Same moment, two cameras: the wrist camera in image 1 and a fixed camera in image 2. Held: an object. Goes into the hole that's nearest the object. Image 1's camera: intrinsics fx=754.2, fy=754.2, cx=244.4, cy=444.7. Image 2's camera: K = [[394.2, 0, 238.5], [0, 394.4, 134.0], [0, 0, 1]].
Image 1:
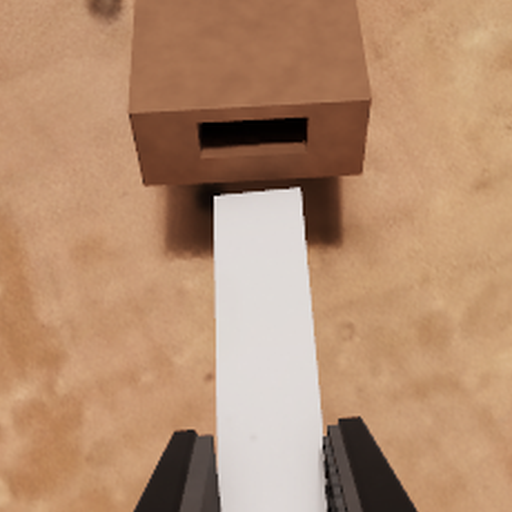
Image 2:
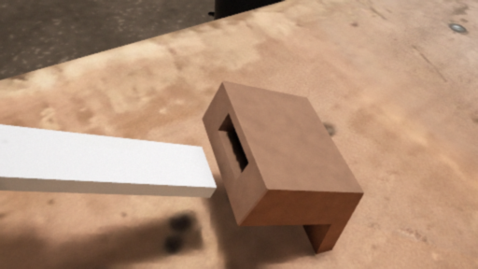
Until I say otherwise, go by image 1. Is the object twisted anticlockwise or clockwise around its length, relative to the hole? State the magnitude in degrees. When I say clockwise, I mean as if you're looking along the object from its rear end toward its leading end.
anticlockwise, 3°

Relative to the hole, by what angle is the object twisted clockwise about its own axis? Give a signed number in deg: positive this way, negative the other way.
-3

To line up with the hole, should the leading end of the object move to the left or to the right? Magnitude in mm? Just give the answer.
0 mm

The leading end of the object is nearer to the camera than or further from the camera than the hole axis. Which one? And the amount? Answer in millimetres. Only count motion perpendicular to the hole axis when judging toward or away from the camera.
further, 15 mm

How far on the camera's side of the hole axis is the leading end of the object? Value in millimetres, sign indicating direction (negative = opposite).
-15

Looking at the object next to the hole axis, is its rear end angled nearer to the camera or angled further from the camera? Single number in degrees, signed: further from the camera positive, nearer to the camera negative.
-1

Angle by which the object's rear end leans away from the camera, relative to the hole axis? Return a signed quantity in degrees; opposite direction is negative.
-1
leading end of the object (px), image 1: x=258, y=201
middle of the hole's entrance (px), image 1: x=253, y=138
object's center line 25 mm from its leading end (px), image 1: x=262, y=280
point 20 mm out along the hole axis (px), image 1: x=256, y=202
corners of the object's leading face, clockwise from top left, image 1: x=213, y=196, x=300, y=187, x=301, y=206, x=217, y=214
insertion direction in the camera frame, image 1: [-0.03, -0.89, 0.46]
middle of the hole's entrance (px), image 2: x=232, y=145
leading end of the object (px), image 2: x=205, y=171
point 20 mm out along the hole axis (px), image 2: x=182, y=140
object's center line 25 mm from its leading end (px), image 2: x=143, y=166
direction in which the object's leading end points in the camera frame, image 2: [0.84, 0.12, 0.53]
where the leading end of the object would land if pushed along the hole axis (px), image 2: x=216, y=171
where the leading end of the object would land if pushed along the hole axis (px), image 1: x=257, y=187

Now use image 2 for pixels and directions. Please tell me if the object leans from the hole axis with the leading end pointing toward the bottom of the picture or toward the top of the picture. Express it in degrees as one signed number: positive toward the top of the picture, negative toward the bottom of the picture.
-1

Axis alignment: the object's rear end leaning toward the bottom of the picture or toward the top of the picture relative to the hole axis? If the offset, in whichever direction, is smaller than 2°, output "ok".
ok
